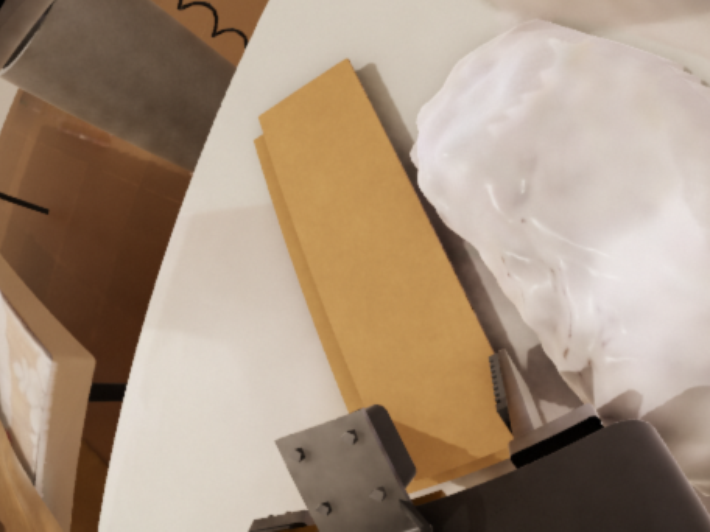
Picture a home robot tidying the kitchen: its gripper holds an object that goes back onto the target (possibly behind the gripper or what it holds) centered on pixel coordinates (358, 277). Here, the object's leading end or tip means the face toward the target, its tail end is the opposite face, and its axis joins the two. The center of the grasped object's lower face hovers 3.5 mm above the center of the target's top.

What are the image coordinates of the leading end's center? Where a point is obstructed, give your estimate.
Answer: [372, 254]
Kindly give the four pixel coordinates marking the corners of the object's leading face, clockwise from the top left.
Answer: [260, 118], [349, 59], [533, 434], [402, 484]
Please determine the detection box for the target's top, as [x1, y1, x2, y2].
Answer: [252, 82, 515, 501]
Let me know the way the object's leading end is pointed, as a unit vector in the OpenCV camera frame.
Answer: [0.37, 0.32, 0.87]
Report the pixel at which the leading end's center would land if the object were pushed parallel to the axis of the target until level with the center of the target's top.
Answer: [375, 255]
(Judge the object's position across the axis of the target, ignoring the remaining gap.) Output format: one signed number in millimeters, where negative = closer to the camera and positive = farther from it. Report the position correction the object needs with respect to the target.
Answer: 5
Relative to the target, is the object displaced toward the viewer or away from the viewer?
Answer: Toward the viewer
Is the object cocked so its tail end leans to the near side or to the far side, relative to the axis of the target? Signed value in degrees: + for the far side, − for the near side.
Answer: -1
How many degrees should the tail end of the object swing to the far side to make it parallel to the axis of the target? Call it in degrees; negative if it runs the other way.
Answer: 1
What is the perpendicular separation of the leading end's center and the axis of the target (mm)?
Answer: 13 mm
